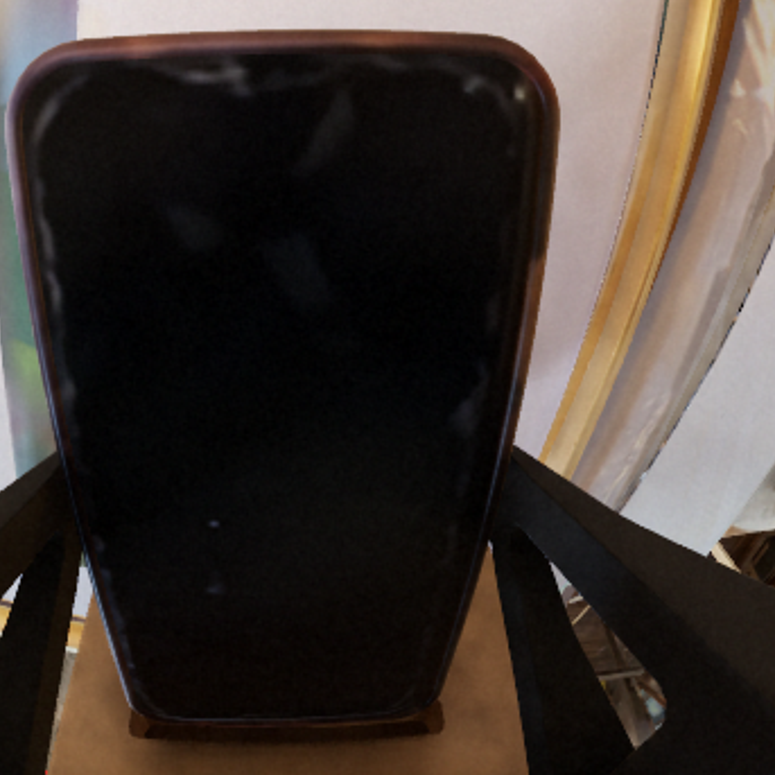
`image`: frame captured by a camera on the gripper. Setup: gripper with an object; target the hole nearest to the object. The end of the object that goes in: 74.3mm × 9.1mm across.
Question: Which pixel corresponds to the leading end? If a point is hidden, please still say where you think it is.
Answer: [285, 715]
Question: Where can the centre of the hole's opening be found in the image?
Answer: [286, 722]
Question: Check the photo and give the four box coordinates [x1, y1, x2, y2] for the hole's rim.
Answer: [129, 694, 444, 743]
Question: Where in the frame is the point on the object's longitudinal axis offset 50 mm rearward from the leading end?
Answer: [286, 596]
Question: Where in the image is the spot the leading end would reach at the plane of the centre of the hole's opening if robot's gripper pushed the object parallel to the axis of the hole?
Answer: [285, 716]
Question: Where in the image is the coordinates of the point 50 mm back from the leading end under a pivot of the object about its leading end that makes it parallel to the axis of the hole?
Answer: [282, 612]
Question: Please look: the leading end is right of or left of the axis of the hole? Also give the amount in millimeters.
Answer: left, 0.2 mm
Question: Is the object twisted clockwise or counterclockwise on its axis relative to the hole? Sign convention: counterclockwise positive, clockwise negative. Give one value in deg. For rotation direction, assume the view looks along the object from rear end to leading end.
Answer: 1
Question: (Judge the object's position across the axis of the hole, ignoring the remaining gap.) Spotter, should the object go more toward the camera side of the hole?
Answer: Yes
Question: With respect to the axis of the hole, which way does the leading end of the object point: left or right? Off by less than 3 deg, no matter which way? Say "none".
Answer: none
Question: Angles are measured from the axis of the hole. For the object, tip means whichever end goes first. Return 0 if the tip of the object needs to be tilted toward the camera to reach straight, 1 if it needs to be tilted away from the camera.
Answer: 1
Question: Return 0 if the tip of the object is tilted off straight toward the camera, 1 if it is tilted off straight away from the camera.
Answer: 0
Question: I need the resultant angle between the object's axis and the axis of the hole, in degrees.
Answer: 5 deg
